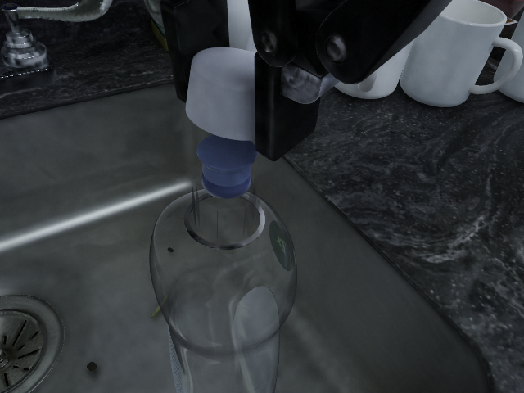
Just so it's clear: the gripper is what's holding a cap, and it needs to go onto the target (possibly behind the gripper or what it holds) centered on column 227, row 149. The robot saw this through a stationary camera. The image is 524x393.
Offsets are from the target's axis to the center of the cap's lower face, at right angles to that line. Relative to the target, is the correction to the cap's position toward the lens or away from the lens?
Toward the lens

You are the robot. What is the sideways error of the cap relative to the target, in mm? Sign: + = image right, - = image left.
+1.4 mm

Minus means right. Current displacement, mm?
-1.4 mm

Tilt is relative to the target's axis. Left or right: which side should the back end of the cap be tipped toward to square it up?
Left

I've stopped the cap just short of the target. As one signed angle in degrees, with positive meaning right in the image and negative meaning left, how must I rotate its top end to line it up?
-7°

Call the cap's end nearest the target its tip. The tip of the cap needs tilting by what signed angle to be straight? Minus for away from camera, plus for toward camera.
-4°

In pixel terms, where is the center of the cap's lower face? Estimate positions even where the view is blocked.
[232, 115]

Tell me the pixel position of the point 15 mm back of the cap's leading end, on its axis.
[240, 74]

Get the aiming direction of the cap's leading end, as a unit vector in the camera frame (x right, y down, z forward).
[-0.21, 0.76, 0.61]

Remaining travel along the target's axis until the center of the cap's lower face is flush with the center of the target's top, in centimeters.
0.88 cm

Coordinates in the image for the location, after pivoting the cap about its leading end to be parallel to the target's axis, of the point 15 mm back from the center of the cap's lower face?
[234, 74]

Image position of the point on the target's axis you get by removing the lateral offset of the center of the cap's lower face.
[228, 128]

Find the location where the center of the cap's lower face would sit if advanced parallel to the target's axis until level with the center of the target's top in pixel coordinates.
[231, 136]
